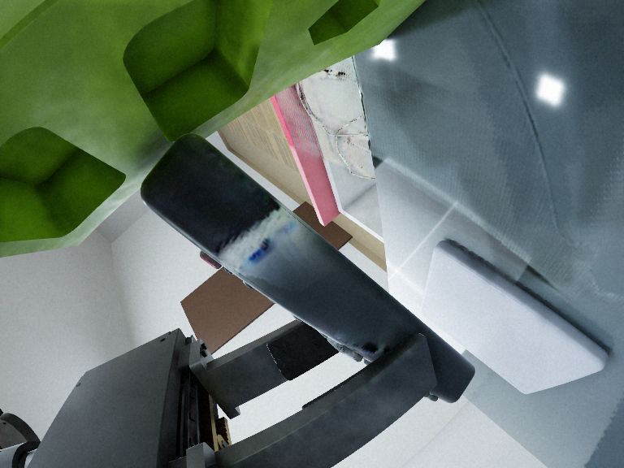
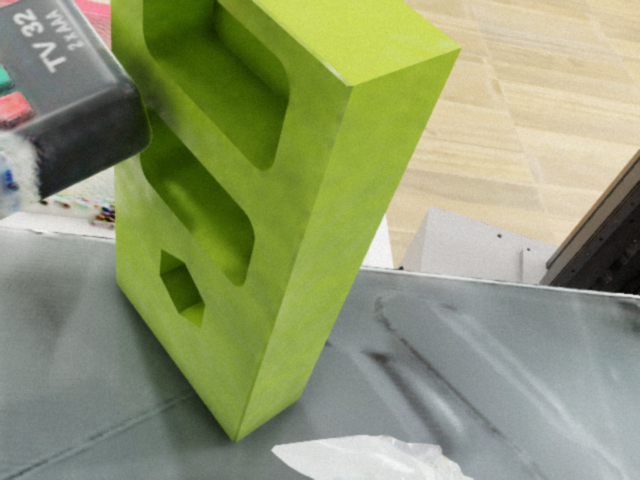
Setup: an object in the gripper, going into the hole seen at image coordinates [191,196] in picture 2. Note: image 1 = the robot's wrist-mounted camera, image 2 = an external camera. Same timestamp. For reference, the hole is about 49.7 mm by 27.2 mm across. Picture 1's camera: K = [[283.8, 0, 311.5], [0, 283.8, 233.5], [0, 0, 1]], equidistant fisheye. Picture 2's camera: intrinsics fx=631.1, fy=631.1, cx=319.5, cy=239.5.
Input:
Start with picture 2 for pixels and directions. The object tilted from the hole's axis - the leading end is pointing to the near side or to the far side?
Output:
Near side

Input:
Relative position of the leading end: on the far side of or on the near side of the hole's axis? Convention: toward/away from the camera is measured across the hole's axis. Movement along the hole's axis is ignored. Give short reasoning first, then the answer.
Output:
Picture 2: leading end at [112, 63], hole at [191, 196]
Picture 1: leading end at [169, 170], hole at [206, 78]
Let g be the gap along the axis, d the offset away from picture 2's camera, and s the offset downward in picture 2
s ≈ -36.8 mm
In picture 2 it looks 5.0 mm out along the axis: 0.91 g + 0.41 d + 0.05 s = 5.0
In picture 1 it looks -26.2 mm across the axis (right is positive): 0.52 d + 0.85 s = -26.2
Solving: g = 3.1 mm, d = 9.8 mm
Final answer: Far side

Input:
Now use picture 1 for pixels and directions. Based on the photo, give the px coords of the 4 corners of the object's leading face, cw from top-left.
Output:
[184, 126], [192, 158], [160, 198], [133, 189]

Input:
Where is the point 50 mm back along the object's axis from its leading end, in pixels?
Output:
[288, 265]

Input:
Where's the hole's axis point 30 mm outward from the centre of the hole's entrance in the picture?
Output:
[288, 189]

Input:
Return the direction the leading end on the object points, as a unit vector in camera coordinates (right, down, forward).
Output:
[-0.73, -0.60, -0.33]

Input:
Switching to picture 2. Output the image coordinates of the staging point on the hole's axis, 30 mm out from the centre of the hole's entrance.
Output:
[79, 241]

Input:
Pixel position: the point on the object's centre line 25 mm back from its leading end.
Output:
[15, 105]

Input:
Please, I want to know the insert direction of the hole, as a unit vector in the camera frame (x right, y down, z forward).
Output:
[0.74, -0.39, 0.55]

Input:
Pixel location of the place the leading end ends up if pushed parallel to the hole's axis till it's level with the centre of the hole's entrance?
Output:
[123, 61]

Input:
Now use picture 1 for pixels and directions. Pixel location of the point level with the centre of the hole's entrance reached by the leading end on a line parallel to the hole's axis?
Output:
[163, 162]
